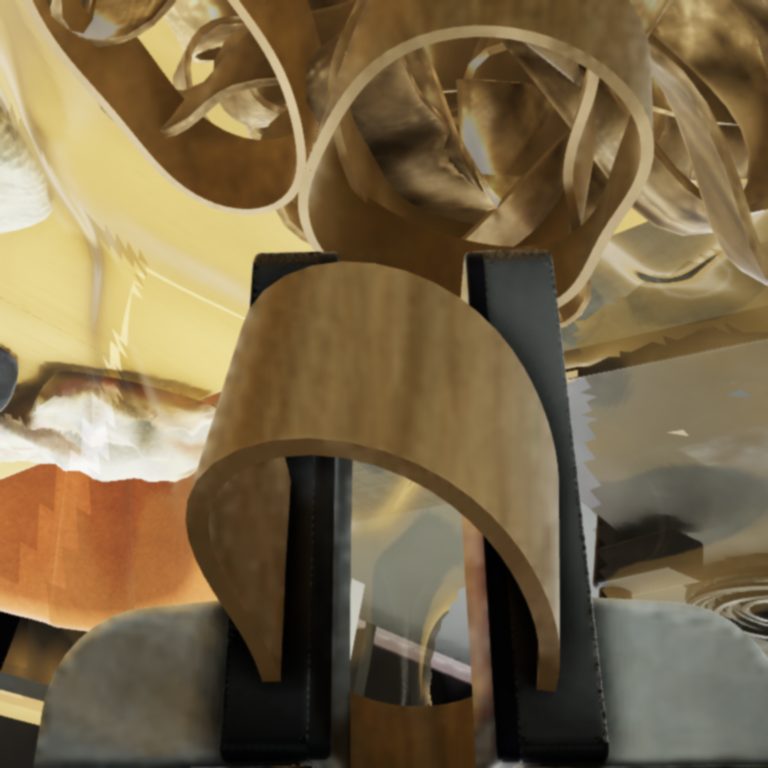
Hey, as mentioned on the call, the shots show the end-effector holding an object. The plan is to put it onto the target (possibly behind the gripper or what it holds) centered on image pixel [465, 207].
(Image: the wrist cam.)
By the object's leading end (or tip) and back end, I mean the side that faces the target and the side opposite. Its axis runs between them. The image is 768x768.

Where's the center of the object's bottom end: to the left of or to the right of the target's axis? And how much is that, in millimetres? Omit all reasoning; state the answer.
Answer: right, 0.1 mm
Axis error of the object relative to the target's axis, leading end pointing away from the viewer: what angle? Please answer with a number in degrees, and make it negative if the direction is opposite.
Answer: 15.6
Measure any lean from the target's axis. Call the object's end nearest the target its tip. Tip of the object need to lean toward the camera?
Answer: Yes
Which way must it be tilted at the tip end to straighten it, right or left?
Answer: right
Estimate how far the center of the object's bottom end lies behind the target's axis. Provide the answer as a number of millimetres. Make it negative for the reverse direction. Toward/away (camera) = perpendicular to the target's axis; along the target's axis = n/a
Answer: -8.3
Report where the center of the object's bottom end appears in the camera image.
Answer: [408, 547]
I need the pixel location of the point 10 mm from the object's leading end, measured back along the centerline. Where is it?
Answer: [404, 673]
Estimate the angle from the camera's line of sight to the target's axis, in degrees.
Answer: 49.7 degrees
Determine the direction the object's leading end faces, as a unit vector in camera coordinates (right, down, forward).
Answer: [0.05, -0.72, 0.70]
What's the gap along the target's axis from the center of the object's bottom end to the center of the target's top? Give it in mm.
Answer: 40.1 mm
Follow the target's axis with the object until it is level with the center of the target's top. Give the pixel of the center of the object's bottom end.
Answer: [476, 151]
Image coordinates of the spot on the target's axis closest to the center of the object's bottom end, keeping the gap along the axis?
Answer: [401, 579]
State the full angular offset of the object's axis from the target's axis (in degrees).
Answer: 16.9 degrees
